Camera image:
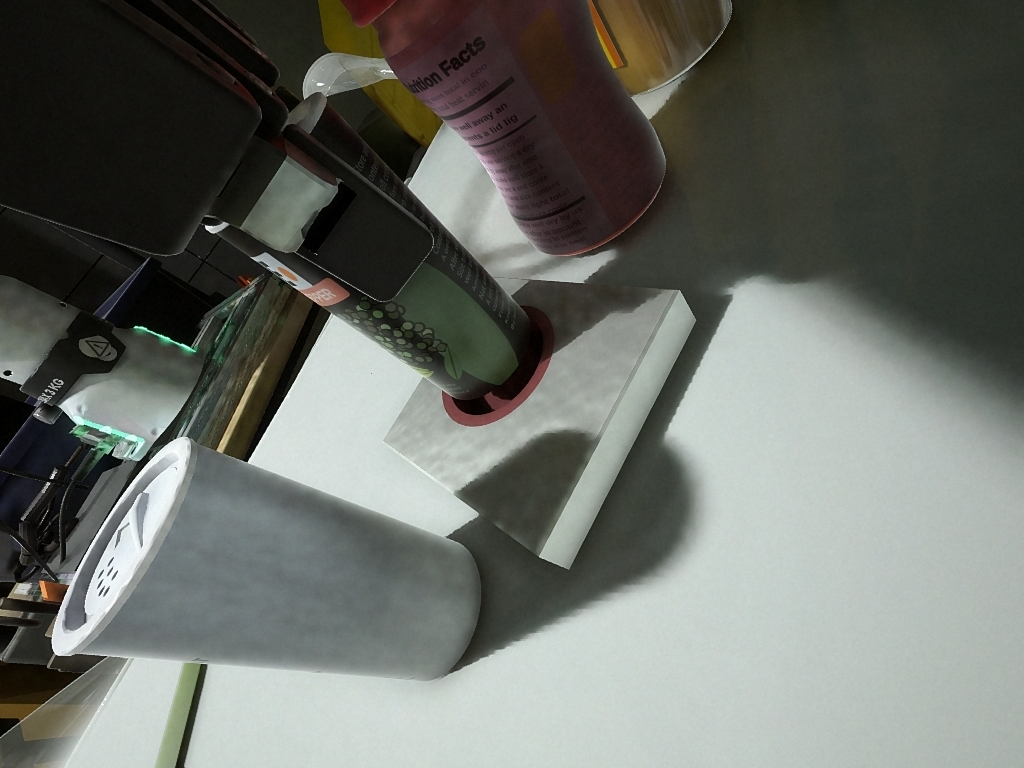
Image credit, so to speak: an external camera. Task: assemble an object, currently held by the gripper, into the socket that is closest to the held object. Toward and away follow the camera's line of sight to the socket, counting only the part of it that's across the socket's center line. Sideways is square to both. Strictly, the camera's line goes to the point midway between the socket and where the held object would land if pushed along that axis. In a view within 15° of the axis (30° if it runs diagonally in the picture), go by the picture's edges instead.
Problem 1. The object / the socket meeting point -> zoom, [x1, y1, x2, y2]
[380, 280, 590, 490]
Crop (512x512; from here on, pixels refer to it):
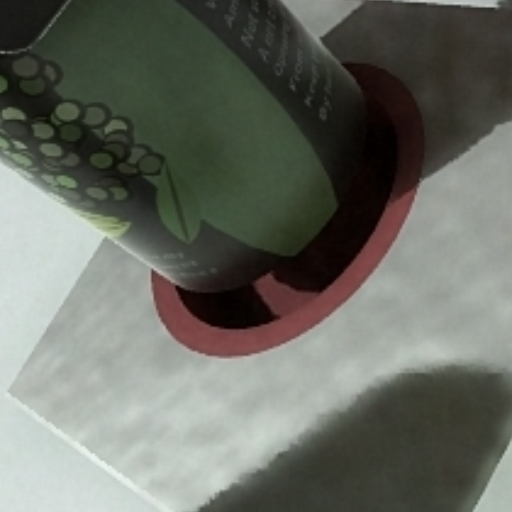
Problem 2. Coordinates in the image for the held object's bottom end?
(253, 171)
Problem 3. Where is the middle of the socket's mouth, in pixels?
(278, 202)
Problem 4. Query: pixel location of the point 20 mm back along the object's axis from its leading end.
(165, 96)
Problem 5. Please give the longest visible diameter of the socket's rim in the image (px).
283
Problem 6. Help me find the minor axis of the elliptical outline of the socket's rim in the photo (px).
173
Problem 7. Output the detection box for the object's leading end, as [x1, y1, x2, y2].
[150, 58, 368, 293]
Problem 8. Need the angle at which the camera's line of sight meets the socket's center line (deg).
53
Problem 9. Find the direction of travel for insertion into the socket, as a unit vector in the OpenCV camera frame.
[0.58, 0.48, 0.65]
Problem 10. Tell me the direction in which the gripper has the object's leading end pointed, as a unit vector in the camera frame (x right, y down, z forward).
[0.56, 0.47, 0.68]
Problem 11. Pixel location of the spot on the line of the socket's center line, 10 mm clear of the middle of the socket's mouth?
(235, 166)
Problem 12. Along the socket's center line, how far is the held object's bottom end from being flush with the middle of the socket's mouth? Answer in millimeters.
3 mm
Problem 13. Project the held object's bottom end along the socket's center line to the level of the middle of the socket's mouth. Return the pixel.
(263, 180)
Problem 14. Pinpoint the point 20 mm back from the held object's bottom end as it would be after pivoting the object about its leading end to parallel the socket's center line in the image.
(163, 95)
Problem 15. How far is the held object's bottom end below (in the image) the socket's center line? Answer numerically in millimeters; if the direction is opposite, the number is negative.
-1
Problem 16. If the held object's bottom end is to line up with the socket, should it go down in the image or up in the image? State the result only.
down
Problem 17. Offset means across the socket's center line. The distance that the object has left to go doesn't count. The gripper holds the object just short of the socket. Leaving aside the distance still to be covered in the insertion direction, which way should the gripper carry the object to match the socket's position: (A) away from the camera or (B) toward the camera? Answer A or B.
B
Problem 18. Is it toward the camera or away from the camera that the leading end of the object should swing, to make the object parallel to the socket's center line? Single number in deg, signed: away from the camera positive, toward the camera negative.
-2
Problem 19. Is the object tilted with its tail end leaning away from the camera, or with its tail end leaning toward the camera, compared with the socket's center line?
toward
